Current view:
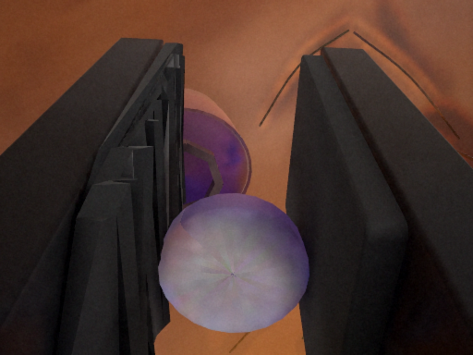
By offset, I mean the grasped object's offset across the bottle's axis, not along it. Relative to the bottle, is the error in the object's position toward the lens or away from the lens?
Away from the lens
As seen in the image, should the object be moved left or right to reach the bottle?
Left
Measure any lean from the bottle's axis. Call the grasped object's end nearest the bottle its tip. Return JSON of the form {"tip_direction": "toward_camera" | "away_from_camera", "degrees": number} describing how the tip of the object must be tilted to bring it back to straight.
{"tip_direction": "toward_camera", "degrees": 3}
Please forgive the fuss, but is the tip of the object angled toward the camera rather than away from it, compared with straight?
No
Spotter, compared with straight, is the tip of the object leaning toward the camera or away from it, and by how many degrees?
Away from the camera, 3°
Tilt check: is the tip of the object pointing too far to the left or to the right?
right
